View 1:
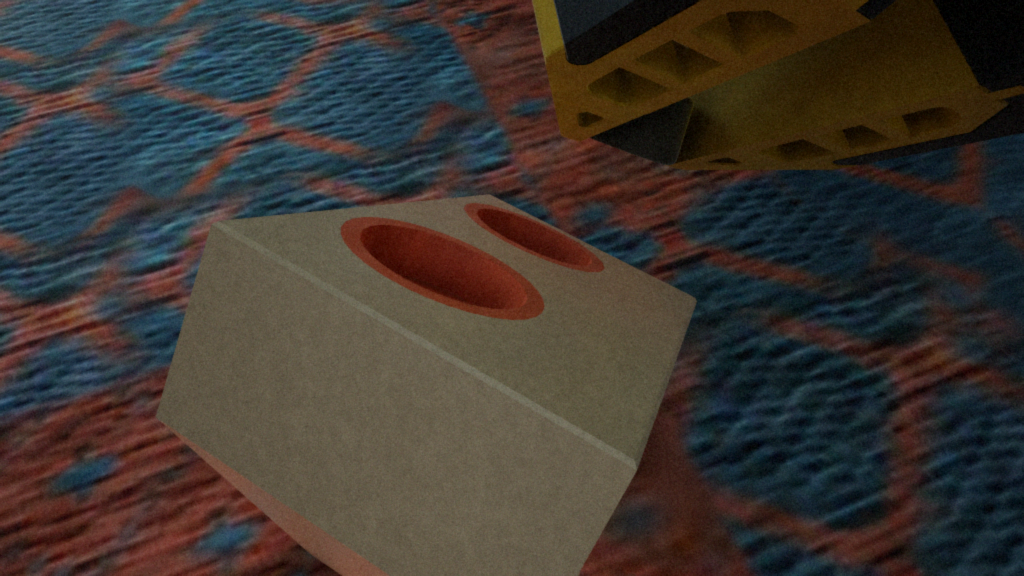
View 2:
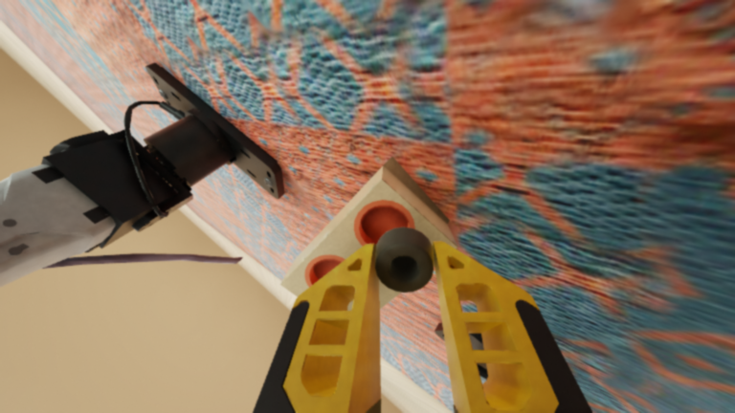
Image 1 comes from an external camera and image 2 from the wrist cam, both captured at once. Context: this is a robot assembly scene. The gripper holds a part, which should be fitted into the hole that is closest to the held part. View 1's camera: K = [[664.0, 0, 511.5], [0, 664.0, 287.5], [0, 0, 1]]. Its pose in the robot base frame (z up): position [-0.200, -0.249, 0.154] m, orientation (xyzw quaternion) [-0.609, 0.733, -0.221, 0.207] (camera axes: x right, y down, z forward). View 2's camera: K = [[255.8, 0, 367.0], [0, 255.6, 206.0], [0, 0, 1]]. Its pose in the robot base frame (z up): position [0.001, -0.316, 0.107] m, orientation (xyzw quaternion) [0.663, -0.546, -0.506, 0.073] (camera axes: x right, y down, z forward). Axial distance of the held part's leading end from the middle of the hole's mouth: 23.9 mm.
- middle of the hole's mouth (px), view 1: [534, 236]
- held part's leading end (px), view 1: [616, 145]
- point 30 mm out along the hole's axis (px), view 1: [595, 102]
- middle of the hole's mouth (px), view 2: [384, 228]
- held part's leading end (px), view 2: [403, 252]
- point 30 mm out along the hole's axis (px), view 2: [382, 260]
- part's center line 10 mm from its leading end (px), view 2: [403, 264]
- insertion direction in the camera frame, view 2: [0.08, -0.37, 0.93]
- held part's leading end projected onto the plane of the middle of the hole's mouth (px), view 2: [401, 228]
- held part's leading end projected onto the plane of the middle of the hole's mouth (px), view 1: [569, 246]

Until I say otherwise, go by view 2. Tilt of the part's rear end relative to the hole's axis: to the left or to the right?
left

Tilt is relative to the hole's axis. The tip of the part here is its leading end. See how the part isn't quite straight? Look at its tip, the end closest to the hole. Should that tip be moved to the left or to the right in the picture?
Left

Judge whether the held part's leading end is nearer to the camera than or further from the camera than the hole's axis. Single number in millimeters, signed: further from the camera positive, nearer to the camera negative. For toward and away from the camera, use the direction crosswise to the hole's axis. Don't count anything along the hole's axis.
-0.1

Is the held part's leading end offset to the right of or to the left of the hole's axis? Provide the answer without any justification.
right

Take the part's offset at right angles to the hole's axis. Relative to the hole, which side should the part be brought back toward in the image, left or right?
Left

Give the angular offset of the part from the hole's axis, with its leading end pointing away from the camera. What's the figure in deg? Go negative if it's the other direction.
2

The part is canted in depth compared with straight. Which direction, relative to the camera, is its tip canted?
Away from the camera

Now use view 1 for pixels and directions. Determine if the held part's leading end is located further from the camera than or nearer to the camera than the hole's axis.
further
